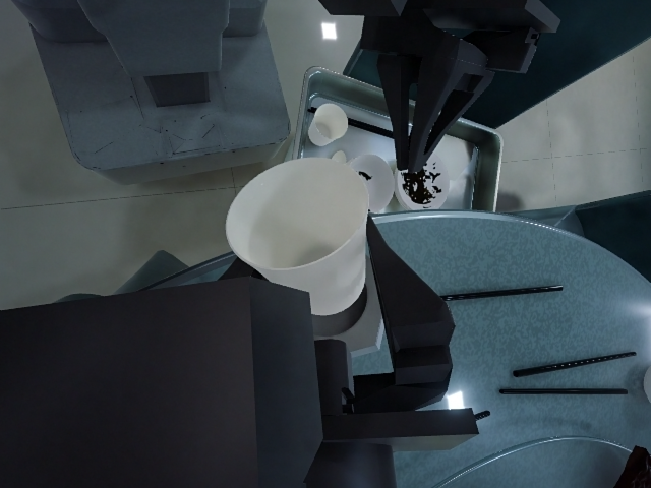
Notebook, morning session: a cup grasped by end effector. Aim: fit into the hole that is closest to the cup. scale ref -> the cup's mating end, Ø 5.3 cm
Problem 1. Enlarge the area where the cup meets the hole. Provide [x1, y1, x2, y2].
[190, 170, 400, 380]
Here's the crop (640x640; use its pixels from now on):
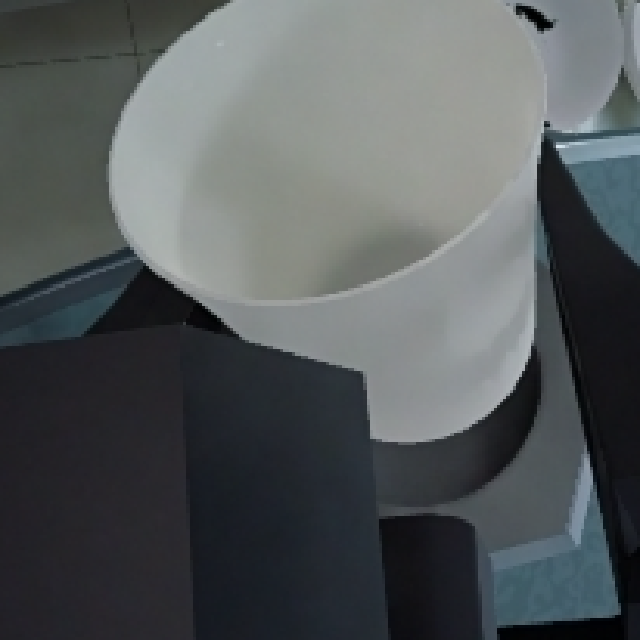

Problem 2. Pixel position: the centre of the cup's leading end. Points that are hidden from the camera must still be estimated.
(417,335)

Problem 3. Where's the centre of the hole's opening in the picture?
(417,380)

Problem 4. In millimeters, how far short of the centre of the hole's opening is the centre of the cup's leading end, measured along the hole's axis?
28 mm

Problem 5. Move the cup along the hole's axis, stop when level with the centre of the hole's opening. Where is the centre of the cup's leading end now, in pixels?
(441,370)

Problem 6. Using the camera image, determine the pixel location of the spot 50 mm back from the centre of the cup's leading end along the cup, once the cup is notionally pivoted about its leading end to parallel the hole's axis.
(353,242)

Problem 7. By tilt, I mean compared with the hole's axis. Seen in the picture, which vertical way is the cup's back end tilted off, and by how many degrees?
Up, 10°

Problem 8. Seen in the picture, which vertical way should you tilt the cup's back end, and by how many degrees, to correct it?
Down, 10°

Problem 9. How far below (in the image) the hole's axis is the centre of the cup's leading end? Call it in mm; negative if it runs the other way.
-2

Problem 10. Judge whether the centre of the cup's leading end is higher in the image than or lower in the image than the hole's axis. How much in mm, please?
higher, 2 mm

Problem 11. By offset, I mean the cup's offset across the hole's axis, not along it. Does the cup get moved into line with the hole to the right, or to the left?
left
